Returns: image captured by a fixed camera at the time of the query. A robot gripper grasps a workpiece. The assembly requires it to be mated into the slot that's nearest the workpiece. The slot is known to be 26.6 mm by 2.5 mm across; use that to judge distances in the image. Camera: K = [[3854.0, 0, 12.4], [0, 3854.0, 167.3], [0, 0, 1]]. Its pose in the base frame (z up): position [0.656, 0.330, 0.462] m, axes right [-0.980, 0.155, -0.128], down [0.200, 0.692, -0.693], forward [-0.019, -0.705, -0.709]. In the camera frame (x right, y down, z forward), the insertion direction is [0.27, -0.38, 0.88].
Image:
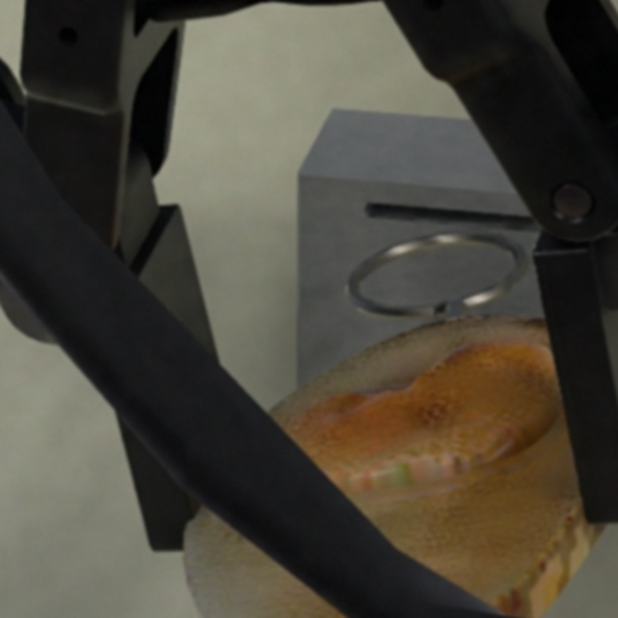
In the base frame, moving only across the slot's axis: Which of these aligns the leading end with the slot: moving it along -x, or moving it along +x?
+x

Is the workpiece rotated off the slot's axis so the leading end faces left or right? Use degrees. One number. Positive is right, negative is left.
-1

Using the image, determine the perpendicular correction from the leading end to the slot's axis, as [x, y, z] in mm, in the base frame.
[2.2, 0.3, -2.7]

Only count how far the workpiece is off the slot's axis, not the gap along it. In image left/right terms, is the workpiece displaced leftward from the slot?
No

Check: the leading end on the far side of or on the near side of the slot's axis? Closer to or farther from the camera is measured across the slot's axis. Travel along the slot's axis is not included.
near side

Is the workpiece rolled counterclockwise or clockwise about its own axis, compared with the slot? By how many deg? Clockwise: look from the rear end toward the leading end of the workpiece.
11° counterclockwise

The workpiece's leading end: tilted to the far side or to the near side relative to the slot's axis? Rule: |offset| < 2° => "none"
none

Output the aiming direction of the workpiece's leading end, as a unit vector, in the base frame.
[-0.35, -0.86, -0.38]

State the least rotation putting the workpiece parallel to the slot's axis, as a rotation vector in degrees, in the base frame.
[1, 0, -1]

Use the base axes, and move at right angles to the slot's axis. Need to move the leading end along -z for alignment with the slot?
yes
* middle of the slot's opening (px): (453, 217)
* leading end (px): (452, 236)
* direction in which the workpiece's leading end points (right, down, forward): [0.26, -0.40, 0.88]
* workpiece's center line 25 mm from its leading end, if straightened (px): (420, 308)
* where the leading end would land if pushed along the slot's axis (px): (467, 200)
